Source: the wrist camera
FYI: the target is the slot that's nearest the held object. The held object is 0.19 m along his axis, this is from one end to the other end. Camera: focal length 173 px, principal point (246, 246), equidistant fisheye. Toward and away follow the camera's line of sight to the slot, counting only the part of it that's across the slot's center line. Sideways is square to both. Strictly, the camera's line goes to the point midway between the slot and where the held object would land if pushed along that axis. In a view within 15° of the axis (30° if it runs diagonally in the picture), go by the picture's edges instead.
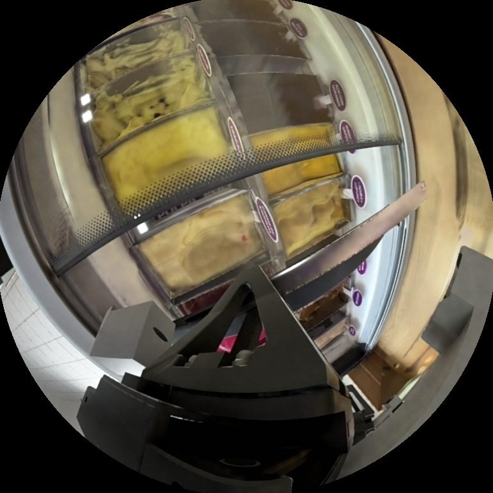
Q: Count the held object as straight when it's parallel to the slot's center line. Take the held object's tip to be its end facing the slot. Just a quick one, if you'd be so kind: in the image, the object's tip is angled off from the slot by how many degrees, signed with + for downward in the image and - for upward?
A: +7°
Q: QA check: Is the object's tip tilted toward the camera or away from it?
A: The tip is tilted 12° away from the camera.
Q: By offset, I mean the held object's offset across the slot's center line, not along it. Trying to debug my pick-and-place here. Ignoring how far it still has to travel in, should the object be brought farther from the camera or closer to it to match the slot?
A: Closer
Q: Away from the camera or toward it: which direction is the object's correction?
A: Toward the camera.
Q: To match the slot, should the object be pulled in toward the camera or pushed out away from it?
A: Pulled in
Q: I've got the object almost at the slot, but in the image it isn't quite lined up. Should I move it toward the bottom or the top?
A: bottom
